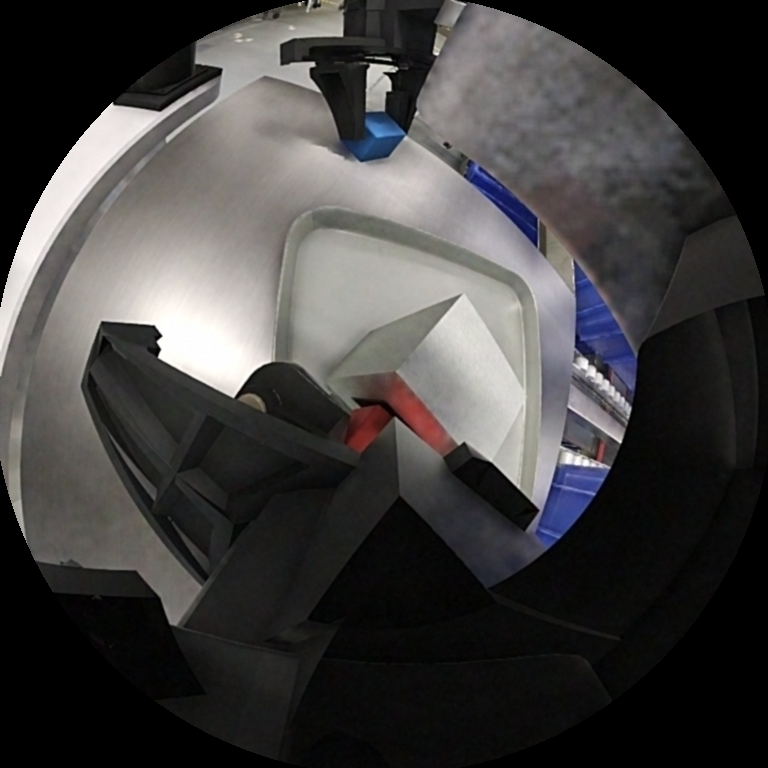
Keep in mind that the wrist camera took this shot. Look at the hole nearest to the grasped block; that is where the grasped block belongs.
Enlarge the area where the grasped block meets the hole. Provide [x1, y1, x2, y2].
[330, 350, 500, 520]
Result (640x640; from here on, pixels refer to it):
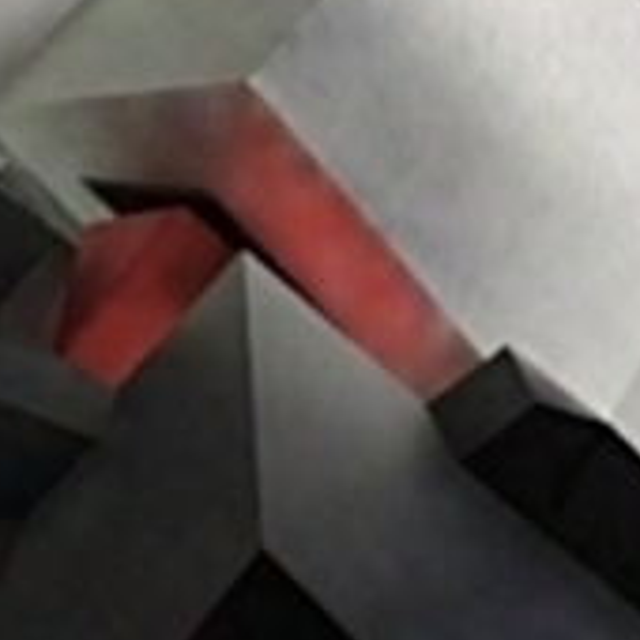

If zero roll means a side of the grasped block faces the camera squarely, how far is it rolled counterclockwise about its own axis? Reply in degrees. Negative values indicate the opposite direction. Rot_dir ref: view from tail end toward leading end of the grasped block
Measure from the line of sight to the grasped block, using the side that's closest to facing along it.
-19

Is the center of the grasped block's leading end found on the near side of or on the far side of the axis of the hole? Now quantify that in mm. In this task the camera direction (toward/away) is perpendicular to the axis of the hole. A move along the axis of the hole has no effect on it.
near side, 4 mm

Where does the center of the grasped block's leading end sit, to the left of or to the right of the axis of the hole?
right

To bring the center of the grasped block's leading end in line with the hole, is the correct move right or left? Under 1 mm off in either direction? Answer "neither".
left

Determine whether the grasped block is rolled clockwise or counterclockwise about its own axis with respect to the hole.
counterclockwise
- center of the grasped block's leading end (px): [231, 299]
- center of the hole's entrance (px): [229, 282]
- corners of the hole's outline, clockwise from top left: [87, 185], [212, 198], [391, 390], [242, 341]
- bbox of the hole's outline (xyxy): [87, 185, 391, 390]
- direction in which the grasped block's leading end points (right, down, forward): [0.60, -0.72, 0.34]
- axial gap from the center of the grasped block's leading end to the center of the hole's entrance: 3 mm
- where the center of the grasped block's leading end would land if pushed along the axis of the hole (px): [243, 284]
